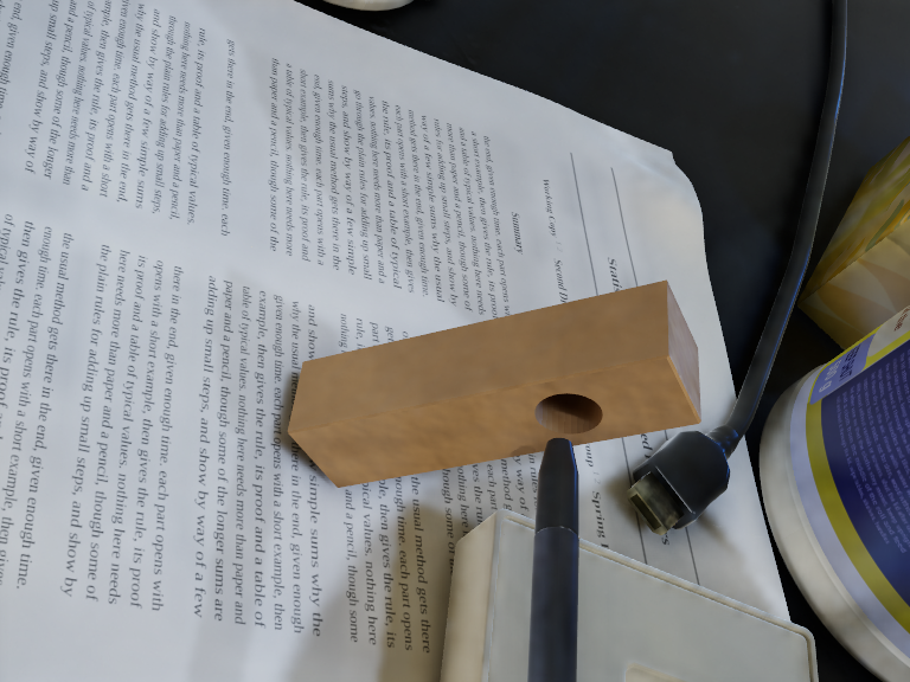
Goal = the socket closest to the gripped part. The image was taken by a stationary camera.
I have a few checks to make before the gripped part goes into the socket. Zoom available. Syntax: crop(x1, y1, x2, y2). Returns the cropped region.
crop(420, 300, 660, 540)
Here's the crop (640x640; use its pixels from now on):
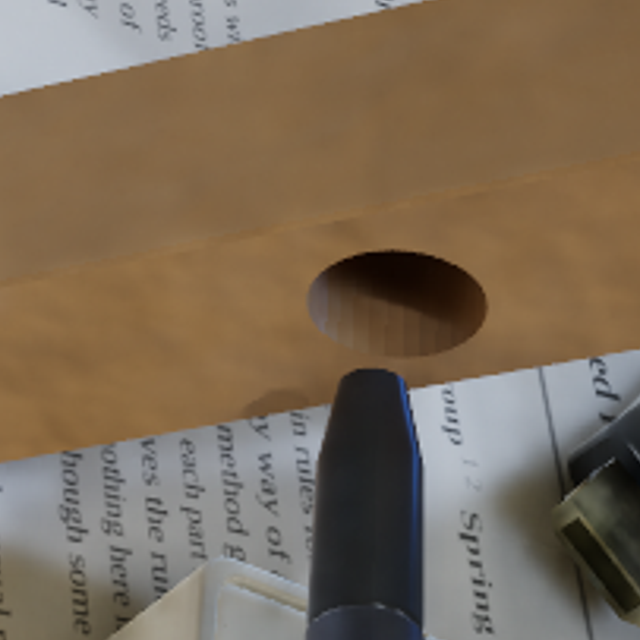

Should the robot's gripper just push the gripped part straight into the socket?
Yes. It's lined up and straight, so slide it straight in.
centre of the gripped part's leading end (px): (372, 376)
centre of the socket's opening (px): (396, 305)
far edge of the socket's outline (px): (394, 358)
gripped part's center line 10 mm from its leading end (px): (369, 492)
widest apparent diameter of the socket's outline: 181 px
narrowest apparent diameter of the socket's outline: 107 px
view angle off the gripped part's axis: 55°
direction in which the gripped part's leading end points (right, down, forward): [0.08, -0.77, 0.63]
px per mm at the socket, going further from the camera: 8.1
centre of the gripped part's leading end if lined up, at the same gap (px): (394, 366)
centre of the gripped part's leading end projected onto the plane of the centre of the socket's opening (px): (375, 315)
